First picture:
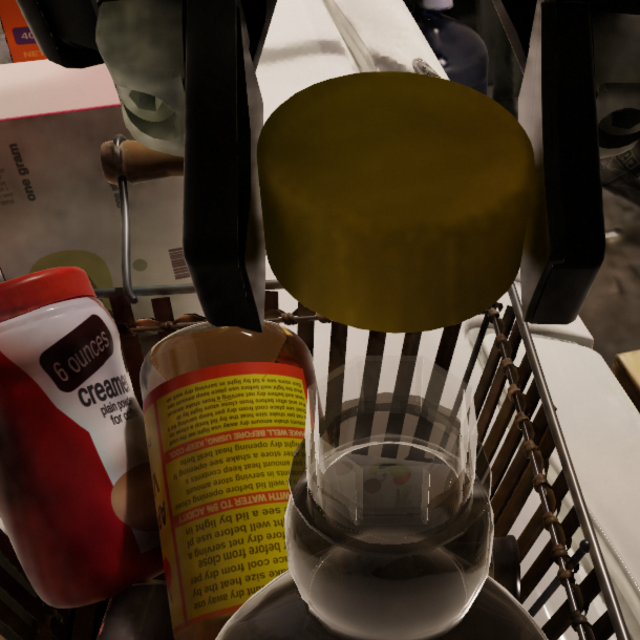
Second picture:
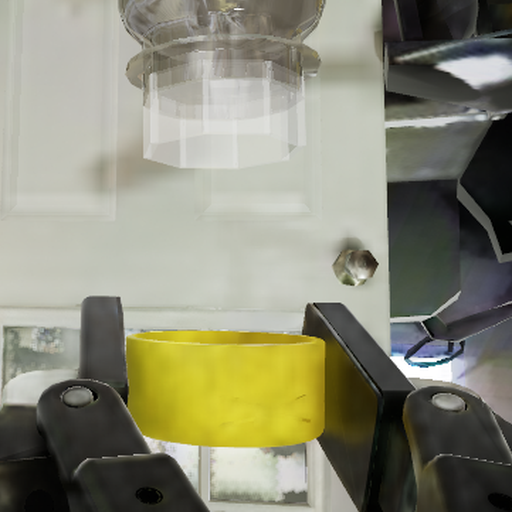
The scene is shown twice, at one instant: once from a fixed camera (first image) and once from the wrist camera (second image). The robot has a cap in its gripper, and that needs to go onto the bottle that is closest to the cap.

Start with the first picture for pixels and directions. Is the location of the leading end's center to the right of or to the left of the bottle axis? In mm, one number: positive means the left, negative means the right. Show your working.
Leading end at [395, 243], bottle at [391, 409]
Gap along the axis ≈ 32.8 mm
Pushed straight on, it lands at [394, 416]
Its miss has a component of 2.6 px to the right
Scale that way ≈ 6.25 px/mm
Offset = 2.6 / 6.25 = 0.4 mm
So: -0.4
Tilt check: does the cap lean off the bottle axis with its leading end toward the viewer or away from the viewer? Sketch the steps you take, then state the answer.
If it were straight, the cap would be seen about 56° from end-on
It's seen about 50° from end-on
Its back end leans 56 - 50 = 6° toward the viewer, so its leading end points away from the viewer
So: away
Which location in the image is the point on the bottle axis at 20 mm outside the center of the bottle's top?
[391, 311]
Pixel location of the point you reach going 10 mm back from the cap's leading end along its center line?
[396, 182]
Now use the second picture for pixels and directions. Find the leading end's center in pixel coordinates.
[223, 337]
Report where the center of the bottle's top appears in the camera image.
[222, 152]
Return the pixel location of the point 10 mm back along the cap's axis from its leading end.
[223, 394]
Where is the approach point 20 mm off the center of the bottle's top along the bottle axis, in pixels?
[222, 263]
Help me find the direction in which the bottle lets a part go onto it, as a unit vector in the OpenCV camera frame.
[0.02, -0.99, 0.15]
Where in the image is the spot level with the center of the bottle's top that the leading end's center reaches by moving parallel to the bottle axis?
[222, 154]
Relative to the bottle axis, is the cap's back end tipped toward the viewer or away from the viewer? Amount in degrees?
6° away
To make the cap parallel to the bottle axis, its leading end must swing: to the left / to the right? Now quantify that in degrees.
1° left
